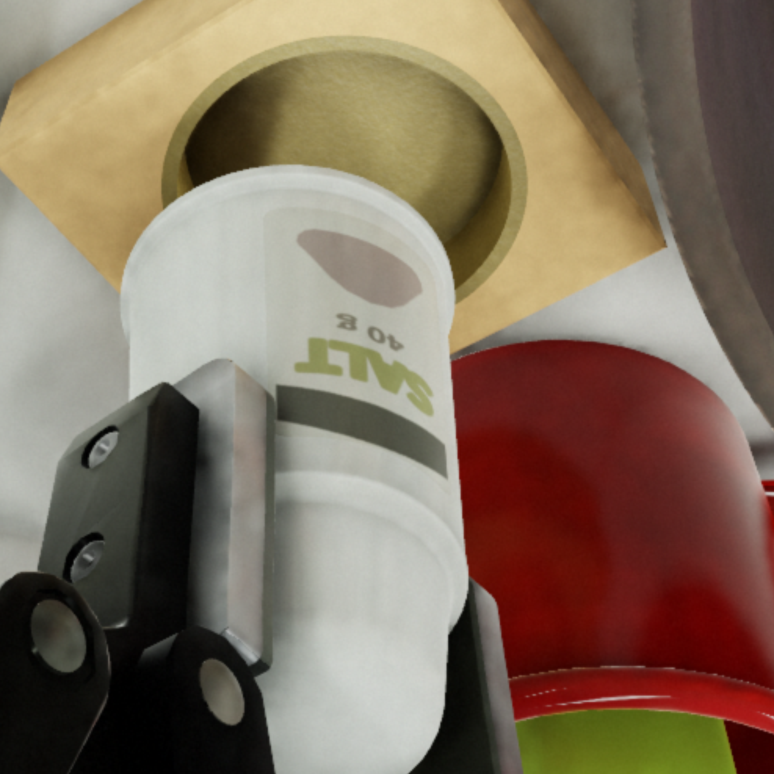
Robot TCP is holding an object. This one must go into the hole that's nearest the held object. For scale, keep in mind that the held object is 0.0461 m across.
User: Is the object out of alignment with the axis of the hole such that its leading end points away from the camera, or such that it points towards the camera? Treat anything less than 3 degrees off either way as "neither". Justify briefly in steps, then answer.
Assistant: If it were straight, the object would be seen about 39° from end-on
It's seen about 40° from end-on
Its back end leans 40 - 39 = 1° away from the camera, so its leading end points towards the camera
Answer: neither
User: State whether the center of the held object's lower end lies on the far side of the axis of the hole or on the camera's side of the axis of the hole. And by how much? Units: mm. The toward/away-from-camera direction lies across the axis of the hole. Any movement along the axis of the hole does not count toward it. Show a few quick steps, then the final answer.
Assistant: Leading end at (287, 298), hole at (344, 196)
Gap along the axis ≈ 21.4 mm
Pushed straight in, it lands at (290, 209)
Its miss has a component of 14.1 px away from the camera
Scale that way ≈ 5.41 px/mm
Offset = 14.1 / 5.41 = 2.6 mm
Answer: Far side, 2.6 mm
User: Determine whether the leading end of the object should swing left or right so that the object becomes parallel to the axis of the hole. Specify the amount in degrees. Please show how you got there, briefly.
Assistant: Leading end at (287, 298)
50 mm back along its center line: (297, 589)
If it were straight, that would be at (277, 586)
The difference has a component of 20.0 px right
At about 9.07 px/mm, that's 20.0 / 9.07 = 2.2 mm
Its back end leans asin(2.2 / 50) = 3° that way, so its leading end points left
Answer: Right, 3 degrees
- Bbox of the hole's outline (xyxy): [178, 51, 511, 324]
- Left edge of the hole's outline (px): (177, 194)
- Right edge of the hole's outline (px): (511, 197)
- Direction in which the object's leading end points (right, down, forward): [-0.03, -0.55, 0.84]
